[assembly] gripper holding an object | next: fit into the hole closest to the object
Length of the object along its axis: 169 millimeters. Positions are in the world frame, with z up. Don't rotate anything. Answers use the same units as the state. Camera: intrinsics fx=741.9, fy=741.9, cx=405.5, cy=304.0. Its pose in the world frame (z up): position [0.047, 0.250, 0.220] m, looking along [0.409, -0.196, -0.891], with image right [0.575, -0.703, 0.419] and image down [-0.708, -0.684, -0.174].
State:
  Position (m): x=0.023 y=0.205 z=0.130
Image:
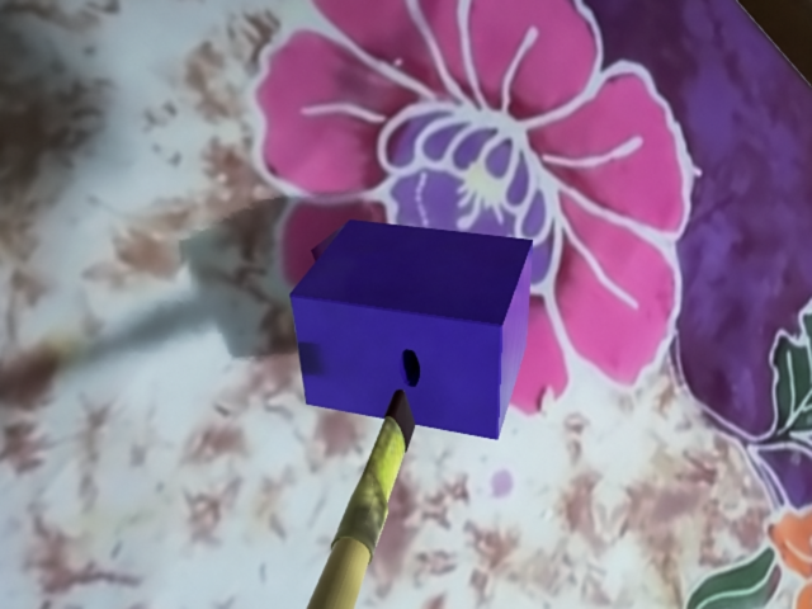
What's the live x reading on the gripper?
0.023 m

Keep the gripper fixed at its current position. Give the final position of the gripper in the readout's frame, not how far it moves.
x=0.023 y=0.205 z=0.130

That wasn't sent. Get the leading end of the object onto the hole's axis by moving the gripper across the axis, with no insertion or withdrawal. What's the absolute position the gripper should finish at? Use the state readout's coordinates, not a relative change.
x=0.020 y=0.206 z=0.125
